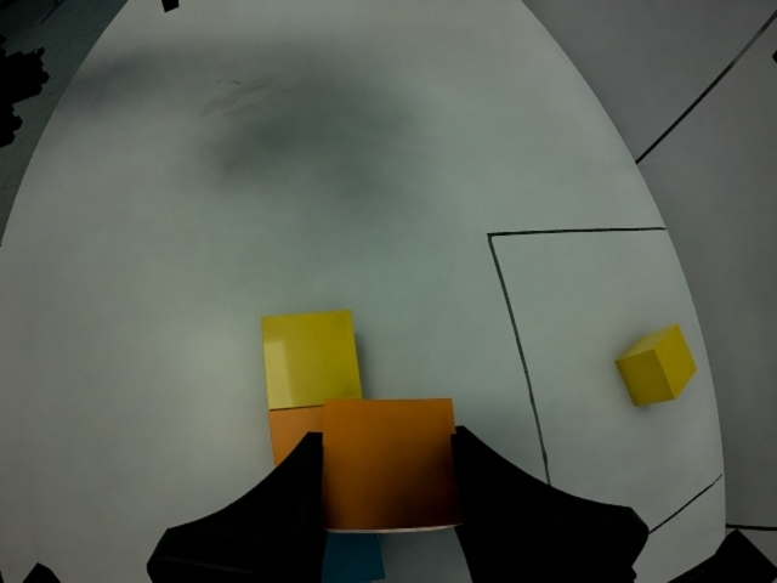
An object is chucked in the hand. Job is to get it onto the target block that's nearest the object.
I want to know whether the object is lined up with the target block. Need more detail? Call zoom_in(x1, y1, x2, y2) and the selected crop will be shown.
zoom_in(150, 223, 510, 583)
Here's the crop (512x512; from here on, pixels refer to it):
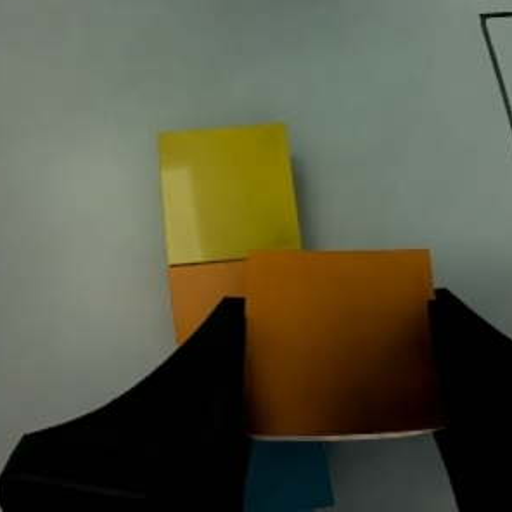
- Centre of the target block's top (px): (244, 328)
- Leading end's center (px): (332, 370)
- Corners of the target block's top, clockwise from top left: (166, 266), (303, 252), (324, 385), (185, 402)
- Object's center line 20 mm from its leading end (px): (336, 356)
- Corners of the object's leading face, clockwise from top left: (259, 301), (399, 300), (409, 436), (257, 440)
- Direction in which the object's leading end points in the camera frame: [-0.07, 0.64, 0.77]
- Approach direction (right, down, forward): [-0.19, 0.35, 0.92]
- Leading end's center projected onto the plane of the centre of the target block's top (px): (325, 364)
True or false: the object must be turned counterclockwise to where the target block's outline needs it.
True
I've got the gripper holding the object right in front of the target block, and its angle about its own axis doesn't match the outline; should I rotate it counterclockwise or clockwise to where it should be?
Rotate it 9° counterclockwise.
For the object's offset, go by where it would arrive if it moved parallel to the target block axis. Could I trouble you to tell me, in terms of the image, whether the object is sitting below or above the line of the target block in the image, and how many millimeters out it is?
Below, 10.5 mm
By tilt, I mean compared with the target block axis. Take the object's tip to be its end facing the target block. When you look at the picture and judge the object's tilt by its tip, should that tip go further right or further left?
The tip should go further left.
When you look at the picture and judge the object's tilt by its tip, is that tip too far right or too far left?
The tip is too far right.
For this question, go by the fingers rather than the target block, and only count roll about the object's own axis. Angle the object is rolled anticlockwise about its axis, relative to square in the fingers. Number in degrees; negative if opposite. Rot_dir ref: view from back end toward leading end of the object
0
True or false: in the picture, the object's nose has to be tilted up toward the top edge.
True
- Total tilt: 20°
